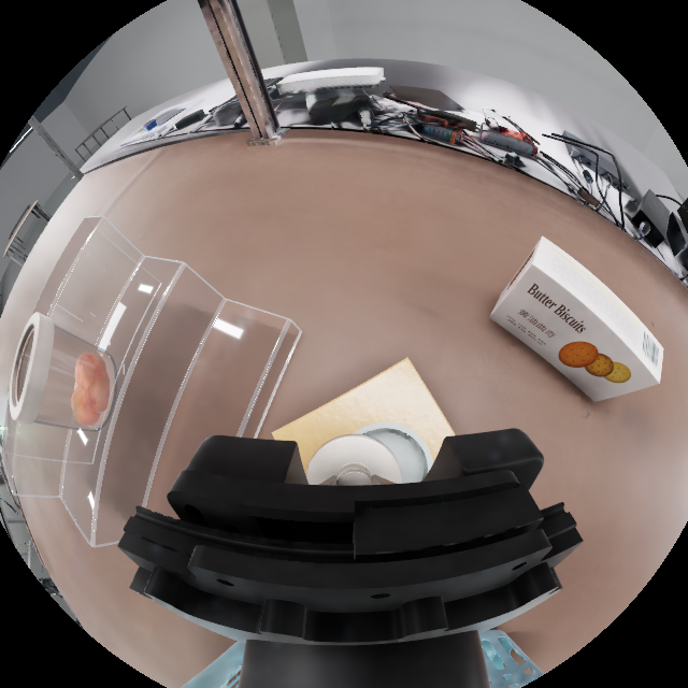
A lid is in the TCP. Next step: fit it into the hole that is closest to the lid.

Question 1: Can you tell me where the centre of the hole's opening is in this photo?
(384, 471)
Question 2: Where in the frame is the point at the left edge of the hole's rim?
(340, 471)
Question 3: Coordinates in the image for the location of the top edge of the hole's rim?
(383, 428)
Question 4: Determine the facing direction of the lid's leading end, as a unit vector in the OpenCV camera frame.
[0.01, 0.34, 0.94]
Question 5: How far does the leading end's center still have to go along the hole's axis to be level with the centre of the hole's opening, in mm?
Unclear from nearly end-on: about 21 to 42 mm. A side view would settle it.
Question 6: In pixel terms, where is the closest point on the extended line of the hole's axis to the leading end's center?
(384, 476)
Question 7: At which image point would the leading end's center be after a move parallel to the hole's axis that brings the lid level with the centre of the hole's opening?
(356, 474)
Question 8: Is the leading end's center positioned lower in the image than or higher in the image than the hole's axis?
lower
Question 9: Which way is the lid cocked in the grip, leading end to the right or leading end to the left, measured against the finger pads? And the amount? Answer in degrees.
0 degrees
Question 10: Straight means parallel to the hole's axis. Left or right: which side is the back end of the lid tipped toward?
Right
